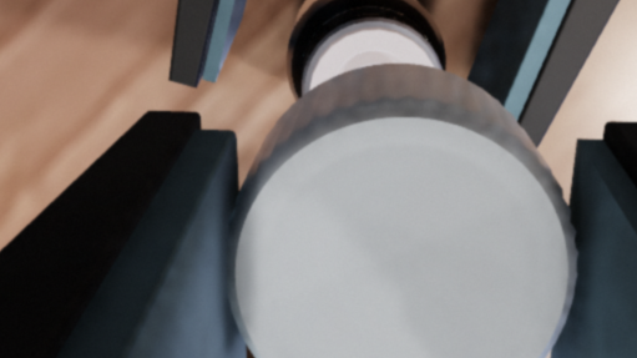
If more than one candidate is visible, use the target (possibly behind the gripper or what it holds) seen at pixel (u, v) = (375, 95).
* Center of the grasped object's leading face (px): [396, 209]
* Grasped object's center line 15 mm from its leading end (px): [401, 274]
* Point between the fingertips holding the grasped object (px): [397, 289]
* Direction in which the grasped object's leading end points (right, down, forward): [-0.02, -0.27, 0.96]
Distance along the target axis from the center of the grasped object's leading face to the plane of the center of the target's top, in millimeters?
Can't tell exactly from nearly end-on: roughly 28 to 40 mm. A look from the side would help.
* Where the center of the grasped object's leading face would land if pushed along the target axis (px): [375, 122]
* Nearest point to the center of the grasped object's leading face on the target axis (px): [396, 171]
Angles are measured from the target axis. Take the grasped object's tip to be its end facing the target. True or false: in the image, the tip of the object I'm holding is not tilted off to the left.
True
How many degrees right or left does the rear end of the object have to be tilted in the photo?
3° right.
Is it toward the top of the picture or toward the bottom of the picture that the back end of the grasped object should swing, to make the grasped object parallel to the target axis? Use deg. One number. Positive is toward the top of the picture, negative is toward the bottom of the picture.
-1
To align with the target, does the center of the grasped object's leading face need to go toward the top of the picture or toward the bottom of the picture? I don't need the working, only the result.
Up
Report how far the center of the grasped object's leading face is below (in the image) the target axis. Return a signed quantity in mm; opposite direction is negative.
3.6
